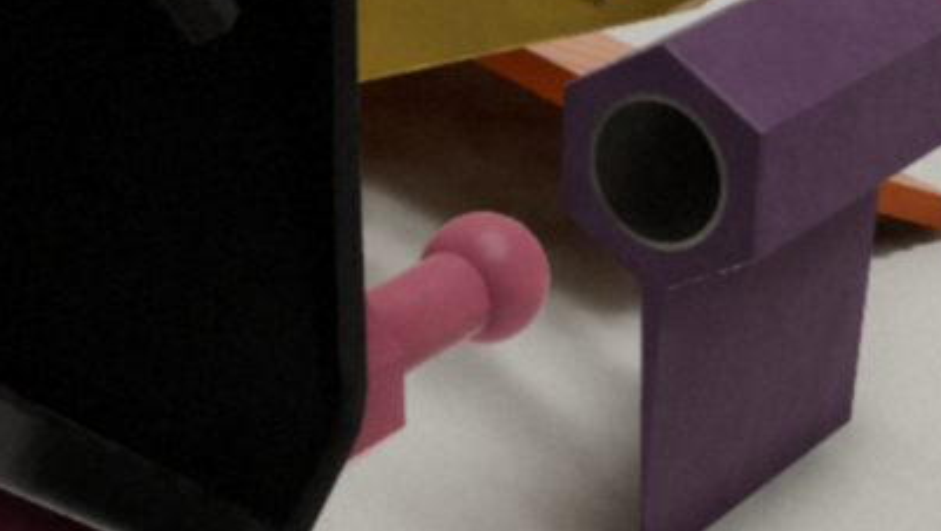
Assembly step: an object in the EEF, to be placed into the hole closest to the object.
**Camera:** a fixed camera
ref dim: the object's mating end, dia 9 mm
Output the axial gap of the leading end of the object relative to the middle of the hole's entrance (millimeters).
21
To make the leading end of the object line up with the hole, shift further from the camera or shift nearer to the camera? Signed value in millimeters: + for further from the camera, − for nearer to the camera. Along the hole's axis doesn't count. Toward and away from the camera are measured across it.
2
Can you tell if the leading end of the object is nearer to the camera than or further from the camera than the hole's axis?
Nearer
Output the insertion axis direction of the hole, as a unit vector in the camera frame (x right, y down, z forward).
[0.63, -0.38, 0.68]
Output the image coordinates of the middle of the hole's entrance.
(656, 172)
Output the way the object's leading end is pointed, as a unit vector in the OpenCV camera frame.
[0.63, -0.38, 0.68]
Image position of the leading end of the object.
(521, 257)
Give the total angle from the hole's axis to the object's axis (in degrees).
0
